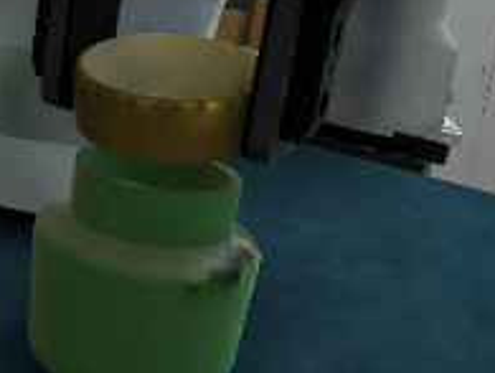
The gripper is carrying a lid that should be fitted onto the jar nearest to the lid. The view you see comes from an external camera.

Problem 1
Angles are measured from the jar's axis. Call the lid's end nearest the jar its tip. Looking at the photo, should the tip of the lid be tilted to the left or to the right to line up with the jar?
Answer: To the left.
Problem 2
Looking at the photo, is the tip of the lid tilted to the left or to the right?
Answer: To the right.
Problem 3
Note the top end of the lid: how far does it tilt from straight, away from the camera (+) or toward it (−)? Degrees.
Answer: -13°
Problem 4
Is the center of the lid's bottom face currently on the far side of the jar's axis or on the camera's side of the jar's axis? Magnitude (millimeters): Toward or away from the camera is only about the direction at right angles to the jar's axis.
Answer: Can't tell exactly from this view: somewhere between 3.0 mm to the camera's side and 8.0 mm to the far side. I'd look again from closer, or from another side.
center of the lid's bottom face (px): (170, 119)
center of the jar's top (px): (159, 166)
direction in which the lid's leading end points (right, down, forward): [-0.10, 0.90, 0.43]
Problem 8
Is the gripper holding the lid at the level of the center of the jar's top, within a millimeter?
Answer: no
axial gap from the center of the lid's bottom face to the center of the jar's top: 12.1 mm
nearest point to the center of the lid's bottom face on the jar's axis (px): (167, 119)
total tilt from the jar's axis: 15 deg
